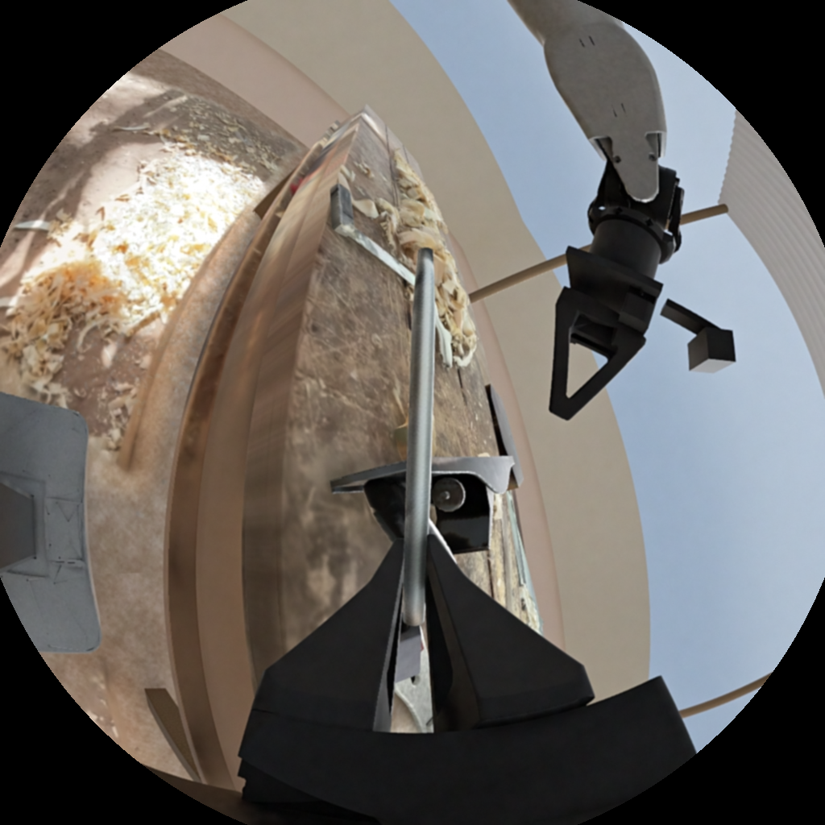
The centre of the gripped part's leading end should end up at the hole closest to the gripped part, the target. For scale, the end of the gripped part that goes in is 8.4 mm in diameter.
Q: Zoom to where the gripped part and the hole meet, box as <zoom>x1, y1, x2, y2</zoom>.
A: <zoom>360, 520, 500, 660</zoom>
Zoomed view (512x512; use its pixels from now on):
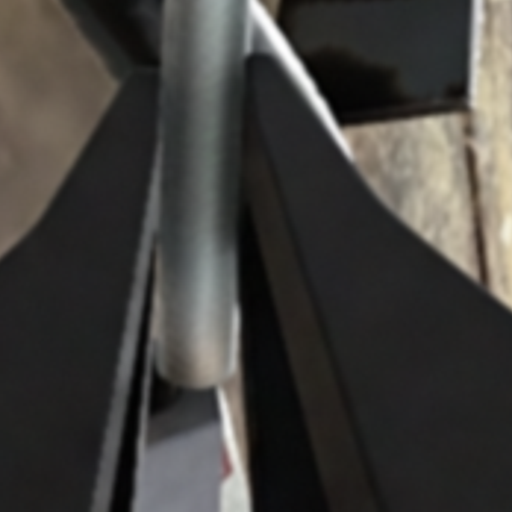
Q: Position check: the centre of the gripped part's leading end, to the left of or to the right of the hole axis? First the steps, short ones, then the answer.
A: Leading end at [195, 371], hole at [115, 385]
Gap along the axis ≈ 1.4 mm
Pushed straight in, it lands at [195, 381]
Its miss has a component of 79.5 px right
Scale that way ≈ 9.36 px/mm
Offset = 79.5 / 9.36 = 8.5 mm
Answer: Right
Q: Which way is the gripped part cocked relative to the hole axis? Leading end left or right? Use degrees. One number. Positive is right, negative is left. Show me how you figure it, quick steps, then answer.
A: Leading end at [195, 371]
30 mm back along its center line: [205, 132]
If it were straight, that would be at [200, 132]
The difference has a component of 4.5 px right
At about 10.13 px/mm, that's 4.5 / 10.13 = 0.4 mm
Its rear end leans asin(0.4 / 30) = 1° that way, so its leading end points left
Answer: -1
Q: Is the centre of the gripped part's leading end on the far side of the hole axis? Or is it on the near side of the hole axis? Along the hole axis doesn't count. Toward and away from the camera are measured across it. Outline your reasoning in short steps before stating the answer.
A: Leading end at [195, 371], hole at [115, 385]
Gap along the axis ≈ 1.4 mm
Pushed straight in, it lands at [195, 381]
Its miss has a component of 5.7 px to the far side
Scale that way ≈ 5.12 px/mm
Offset = 5.7 / 5.12 = 1.1 mm
Answer: Far side
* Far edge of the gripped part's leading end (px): [194, 350]
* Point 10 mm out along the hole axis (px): [114, 313]
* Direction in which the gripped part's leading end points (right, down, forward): [-0.03, 1.00, -0.06]
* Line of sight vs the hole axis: 53°
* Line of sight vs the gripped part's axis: 54°
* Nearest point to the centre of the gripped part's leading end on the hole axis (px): [115, 376]
